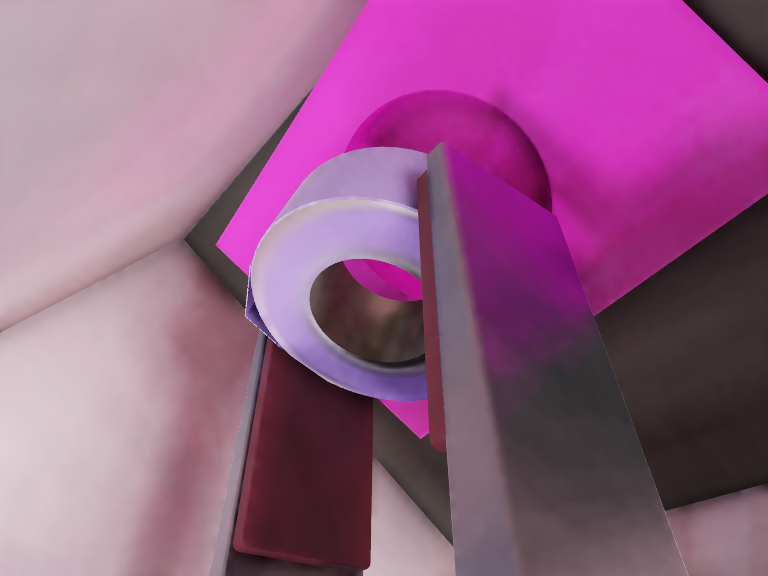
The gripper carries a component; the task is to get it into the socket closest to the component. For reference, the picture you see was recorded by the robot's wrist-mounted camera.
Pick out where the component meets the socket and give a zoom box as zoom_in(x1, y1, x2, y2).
zoom_in(250, 0, 670, 420)
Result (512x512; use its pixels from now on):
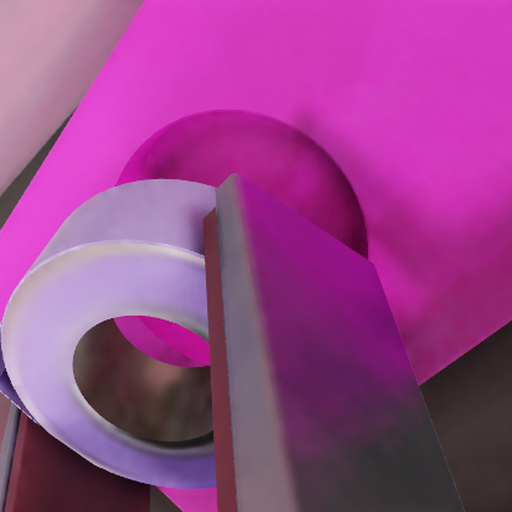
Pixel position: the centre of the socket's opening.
(219, 251)
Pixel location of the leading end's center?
(169, 311)
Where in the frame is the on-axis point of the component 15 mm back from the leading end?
(144, 373)
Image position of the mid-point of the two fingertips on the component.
(172, 346)
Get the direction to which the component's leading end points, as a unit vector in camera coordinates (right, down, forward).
[0.24, -0.62, 0.75]
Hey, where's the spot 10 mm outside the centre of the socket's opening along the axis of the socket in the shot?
(200, 270)
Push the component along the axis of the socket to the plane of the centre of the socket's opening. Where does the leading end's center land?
(214, 267)
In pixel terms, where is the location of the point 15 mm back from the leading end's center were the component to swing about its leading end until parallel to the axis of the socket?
(128, 352)
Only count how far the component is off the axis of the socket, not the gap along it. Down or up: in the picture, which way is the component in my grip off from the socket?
down
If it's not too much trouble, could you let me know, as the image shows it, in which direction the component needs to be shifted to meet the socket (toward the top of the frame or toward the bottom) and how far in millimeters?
Toward the top of the frame, 3.0 mm
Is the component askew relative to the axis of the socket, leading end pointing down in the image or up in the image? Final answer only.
Up
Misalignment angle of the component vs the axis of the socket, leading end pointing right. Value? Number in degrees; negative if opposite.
-8.3
